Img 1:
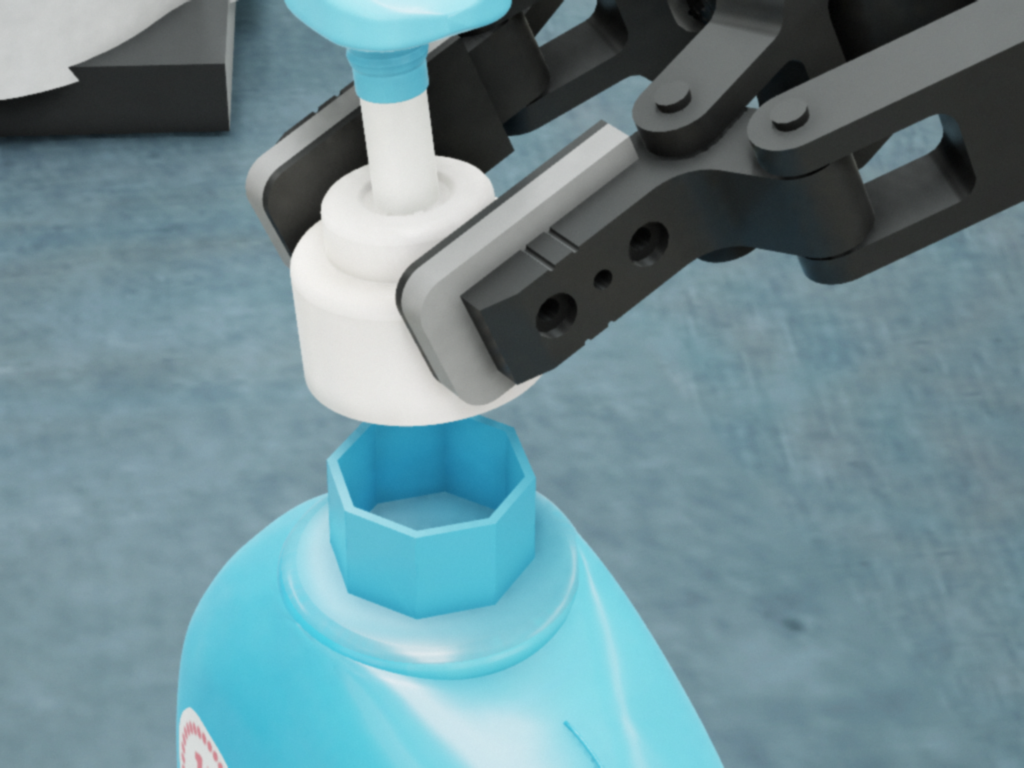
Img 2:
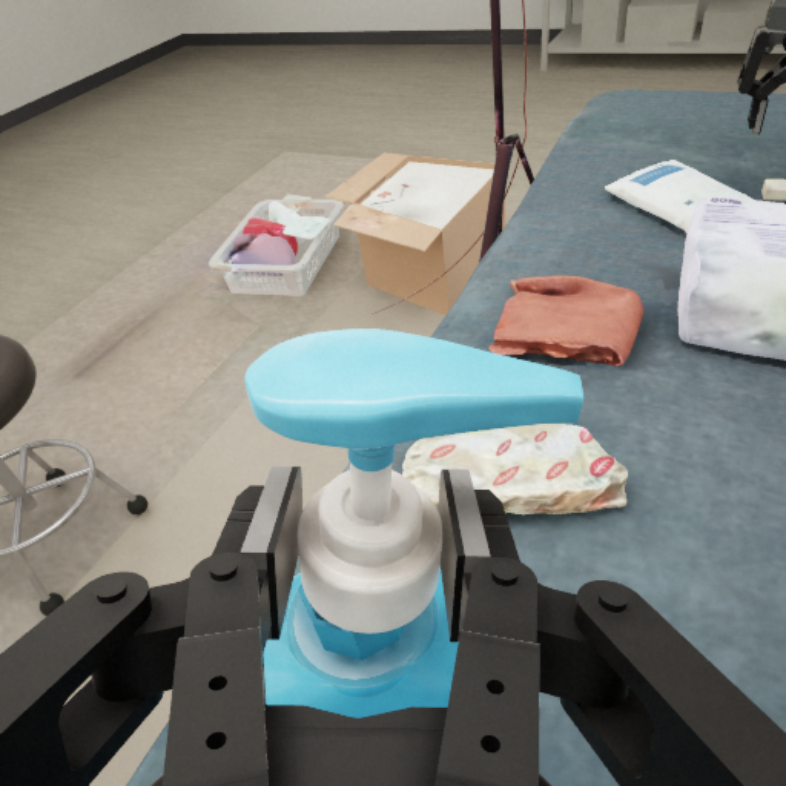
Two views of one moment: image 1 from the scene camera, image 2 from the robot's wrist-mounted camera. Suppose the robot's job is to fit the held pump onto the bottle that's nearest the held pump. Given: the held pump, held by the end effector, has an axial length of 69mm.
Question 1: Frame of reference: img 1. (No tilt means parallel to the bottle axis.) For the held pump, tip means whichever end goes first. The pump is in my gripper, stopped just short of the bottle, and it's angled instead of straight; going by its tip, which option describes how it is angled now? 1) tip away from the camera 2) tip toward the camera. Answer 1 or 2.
2

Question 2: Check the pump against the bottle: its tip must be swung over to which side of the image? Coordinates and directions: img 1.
Left

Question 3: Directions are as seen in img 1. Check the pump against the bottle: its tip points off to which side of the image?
Right

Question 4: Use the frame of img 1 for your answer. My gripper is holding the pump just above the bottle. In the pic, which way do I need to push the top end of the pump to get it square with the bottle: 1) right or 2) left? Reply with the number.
1

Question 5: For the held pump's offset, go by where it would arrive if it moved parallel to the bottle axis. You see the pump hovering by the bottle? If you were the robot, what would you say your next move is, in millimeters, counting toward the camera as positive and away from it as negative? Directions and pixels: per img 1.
+8.8 mm
